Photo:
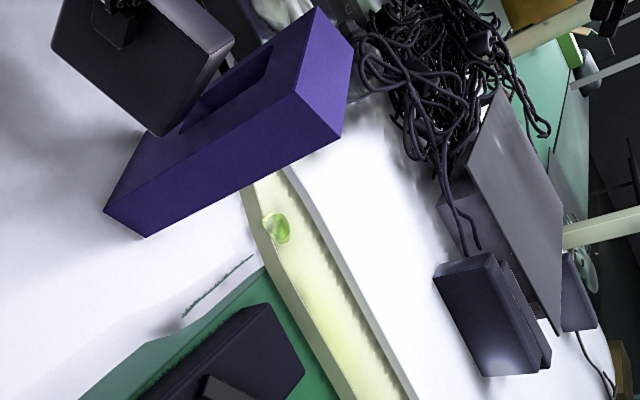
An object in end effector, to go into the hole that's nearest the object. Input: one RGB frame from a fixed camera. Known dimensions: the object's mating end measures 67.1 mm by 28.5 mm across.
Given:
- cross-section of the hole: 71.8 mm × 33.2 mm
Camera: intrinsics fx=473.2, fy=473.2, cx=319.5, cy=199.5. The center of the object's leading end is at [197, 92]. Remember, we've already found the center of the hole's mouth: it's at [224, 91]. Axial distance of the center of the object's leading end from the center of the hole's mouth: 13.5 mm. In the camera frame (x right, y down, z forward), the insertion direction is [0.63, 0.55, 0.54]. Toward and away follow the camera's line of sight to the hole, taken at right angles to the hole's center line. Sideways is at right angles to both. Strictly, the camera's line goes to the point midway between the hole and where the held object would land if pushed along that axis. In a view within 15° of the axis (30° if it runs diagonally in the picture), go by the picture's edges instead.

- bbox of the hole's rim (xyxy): [176, 41, 275, 137]
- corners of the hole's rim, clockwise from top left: [193, 101], [275, 41], [262, 78], [176, 137]
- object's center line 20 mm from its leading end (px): [167, 65]
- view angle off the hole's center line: 74°
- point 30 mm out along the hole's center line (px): [181, 52]
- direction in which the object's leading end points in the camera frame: [0.75, 0.64, 0.17]
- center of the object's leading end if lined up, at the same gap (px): [205, 74]
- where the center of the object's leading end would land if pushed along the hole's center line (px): [217, 109]
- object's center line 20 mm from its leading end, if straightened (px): [166, 65]

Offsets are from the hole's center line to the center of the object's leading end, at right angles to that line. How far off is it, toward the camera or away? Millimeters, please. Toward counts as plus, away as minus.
+13.0 mm

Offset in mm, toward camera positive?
13.0 mm

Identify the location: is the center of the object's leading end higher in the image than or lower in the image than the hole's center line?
lower

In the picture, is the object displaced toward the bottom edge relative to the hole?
Yes

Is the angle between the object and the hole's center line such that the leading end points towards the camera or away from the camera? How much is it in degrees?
23° towards

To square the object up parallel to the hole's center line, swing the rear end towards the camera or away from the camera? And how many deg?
23° towards
